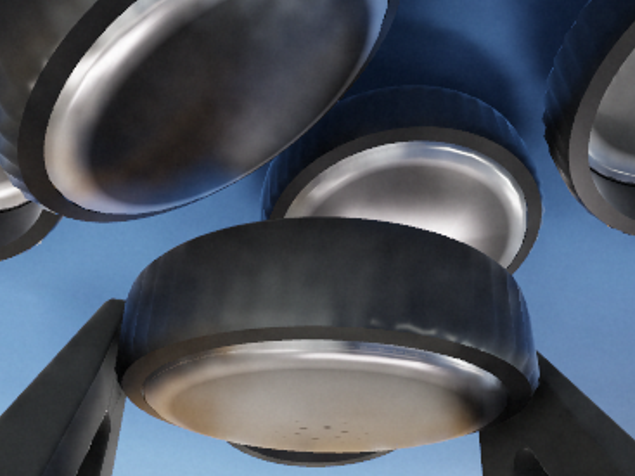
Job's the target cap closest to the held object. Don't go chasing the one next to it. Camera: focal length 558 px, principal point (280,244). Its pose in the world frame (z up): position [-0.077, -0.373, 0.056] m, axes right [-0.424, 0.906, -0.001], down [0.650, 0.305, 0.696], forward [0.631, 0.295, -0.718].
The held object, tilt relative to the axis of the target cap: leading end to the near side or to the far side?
Near side
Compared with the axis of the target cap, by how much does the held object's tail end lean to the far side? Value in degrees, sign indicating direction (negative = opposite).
13
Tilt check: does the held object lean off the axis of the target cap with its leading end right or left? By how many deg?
5° right
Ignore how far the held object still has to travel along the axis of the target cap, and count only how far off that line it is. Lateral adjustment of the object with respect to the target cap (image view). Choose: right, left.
Right
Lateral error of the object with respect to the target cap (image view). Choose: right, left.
Left
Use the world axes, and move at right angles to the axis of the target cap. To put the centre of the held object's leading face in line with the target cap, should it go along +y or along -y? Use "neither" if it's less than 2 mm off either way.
+y
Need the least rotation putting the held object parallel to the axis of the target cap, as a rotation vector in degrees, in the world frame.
[4, -13, 0]
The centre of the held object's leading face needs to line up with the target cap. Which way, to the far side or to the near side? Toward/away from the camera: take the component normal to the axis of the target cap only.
Far side
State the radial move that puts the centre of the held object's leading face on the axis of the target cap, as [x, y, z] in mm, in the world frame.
[2.4, 21.1, 0.0]
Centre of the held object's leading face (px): (321,322)
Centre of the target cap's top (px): (403,255)
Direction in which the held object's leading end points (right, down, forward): [0.04, -0.85, 0.53]
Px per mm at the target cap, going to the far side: 3.5
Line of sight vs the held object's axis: 66°
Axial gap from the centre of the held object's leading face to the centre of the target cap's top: 25.1 mm
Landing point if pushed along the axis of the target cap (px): (314,213)
